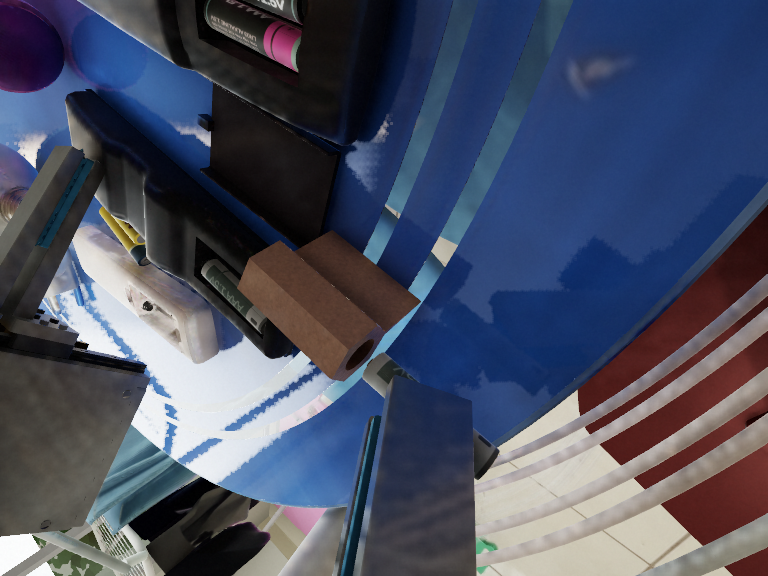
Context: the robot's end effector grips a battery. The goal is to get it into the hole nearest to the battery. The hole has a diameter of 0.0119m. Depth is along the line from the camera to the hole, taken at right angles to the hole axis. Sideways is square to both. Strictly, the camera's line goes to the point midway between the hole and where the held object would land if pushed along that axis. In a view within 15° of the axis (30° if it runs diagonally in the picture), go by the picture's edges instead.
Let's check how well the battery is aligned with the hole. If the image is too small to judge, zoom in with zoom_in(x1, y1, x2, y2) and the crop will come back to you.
zoom_in(310, 300, 410, 400)
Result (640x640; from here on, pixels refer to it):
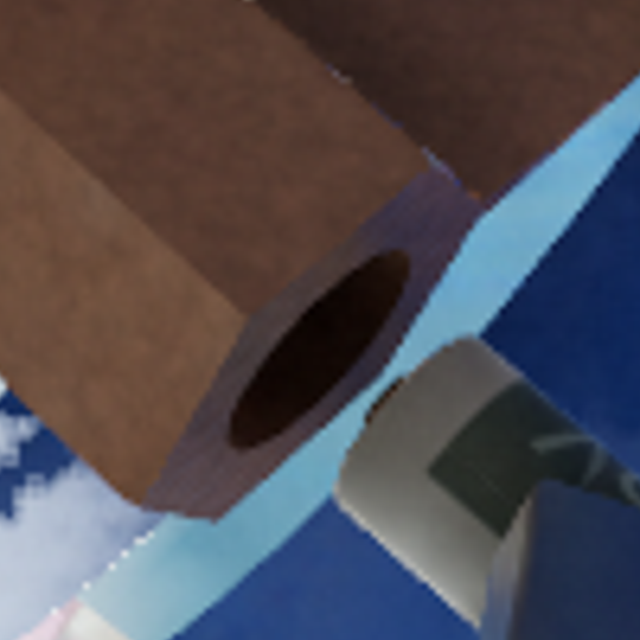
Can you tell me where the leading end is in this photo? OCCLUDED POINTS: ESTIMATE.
[385, 399]
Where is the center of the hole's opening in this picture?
[320, 350]
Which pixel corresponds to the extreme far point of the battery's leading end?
[402, 416]
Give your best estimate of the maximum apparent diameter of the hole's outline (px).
263 px
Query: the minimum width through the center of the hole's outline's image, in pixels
72 px
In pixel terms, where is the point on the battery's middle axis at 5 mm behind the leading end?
[462, 467]
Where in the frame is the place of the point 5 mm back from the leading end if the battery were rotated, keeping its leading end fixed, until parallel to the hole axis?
[460, 469]
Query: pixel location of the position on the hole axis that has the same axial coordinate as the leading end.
[350, 377]
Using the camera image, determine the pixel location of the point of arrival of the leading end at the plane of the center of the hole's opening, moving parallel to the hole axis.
[357, 374]
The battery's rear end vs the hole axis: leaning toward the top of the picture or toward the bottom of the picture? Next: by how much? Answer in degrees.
Up, 1 deg
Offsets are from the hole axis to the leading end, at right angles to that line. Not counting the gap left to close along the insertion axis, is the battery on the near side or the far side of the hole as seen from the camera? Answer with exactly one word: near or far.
far
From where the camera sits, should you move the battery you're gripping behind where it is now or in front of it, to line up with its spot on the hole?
In front
